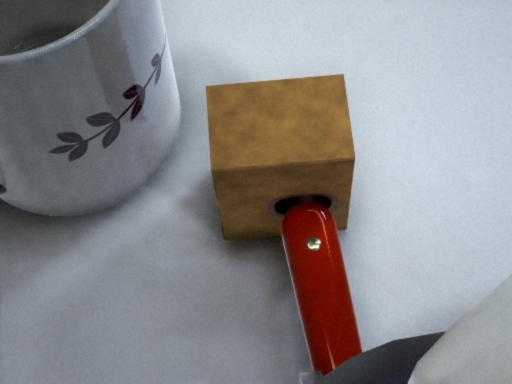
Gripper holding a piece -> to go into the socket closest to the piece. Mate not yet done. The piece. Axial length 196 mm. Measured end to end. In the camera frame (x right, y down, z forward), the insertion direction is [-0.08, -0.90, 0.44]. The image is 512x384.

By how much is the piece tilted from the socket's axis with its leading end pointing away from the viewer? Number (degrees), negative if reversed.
0

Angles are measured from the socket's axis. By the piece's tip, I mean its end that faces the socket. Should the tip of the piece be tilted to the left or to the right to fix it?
The tip should be tilted to the right.

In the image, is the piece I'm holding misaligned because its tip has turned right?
No

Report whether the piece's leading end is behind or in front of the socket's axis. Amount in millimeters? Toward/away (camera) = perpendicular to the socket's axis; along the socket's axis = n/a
0 mm

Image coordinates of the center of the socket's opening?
(302, 205)

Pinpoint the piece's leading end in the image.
(303, 205)

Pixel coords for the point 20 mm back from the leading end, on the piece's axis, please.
(315, 261)

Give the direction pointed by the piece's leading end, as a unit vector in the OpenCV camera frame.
[-0.17, -0.88, 0.45]

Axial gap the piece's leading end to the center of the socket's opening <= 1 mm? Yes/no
yes

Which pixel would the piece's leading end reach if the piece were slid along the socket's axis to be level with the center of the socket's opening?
(303, 205)

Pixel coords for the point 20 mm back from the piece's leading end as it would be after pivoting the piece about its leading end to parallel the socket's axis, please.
(309, 262)
